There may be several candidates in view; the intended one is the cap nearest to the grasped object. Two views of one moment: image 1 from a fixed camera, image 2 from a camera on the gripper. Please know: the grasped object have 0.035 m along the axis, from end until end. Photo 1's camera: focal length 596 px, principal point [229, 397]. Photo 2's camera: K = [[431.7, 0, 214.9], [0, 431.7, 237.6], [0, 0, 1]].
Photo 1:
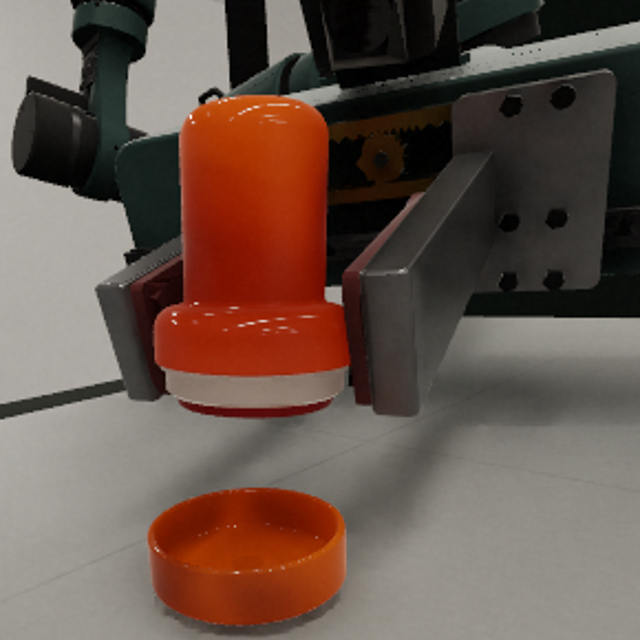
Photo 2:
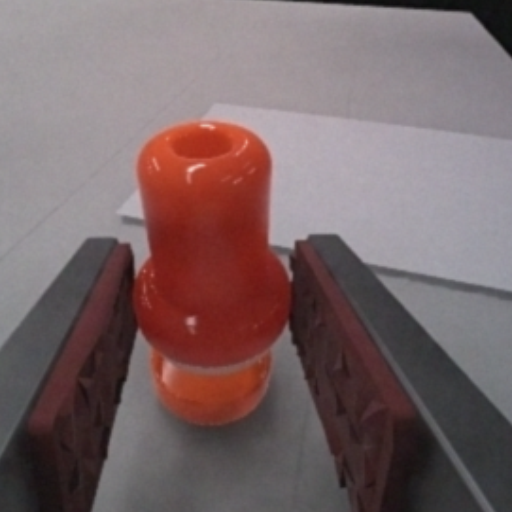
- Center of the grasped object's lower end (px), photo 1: [254, 399]
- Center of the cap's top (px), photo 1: [245, 522]
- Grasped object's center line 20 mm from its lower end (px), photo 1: [254, 242]
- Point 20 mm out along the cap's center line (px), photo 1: [234, 369]
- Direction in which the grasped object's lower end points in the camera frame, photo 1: [0.01, 0.98, 0.21]
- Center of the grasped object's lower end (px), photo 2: [214, 324]
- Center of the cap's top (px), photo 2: [211, 351]
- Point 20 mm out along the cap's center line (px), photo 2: [211, 281]
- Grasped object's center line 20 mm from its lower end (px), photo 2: [208, 236]
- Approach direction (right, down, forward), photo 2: [-0.01, 0.79, 0.61]
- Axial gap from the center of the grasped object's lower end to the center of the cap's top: 14.9 mm
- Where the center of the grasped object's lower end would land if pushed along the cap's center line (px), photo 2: [213, 374]
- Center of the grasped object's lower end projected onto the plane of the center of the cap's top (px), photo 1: [261, 505]
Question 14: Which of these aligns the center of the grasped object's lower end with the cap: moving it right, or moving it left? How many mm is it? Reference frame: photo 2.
0.5 mm left
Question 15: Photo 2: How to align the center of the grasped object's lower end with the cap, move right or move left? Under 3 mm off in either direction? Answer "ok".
ok
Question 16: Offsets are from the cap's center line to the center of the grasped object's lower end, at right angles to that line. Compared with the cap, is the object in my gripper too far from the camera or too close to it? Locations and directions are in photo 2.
It's too close to the camera.
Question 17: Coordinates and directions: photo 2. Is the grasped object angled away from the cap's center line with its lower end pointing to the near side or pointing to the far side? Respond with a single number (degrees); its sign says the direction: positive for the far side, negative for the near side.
+2
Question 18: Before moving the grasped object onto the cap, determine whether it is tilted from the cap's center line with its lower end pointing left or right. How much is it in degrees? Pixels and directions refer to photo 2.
3° right
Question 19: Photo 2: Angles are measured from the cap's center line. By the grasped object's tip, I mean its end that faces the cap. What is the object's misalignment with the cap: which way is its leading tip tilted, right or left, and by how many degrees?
Right, 3 degrees
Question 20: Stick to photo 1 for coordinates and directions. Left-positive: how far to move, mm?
2.3 mm
